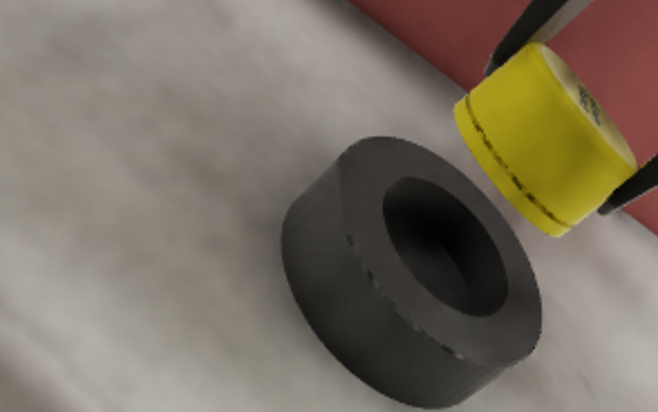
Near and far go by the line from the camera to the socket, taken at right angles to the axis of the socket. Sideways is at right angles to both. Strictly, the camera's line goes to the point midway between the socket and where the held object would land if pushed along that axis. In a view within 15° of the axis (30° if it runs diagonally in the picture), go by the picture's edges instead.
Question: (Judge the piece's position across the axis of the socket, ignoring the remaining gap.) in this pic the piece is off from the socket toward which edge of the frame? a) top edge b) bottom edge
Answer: a

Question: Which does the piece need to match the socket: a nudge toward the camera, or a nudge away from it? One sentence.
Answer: It needs a nudge away from the camera.

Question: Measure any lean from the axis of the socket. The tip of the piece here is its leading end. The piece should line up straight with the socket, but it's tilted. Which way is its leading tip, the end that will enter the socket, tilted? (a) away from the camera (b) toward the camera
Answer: b

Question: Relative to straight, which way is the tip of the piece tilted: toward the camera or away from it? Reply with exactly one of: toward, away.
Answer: toward

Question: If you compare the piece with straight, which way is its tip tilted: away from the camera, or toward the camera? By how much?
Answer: Toward the camera, 12 degrees
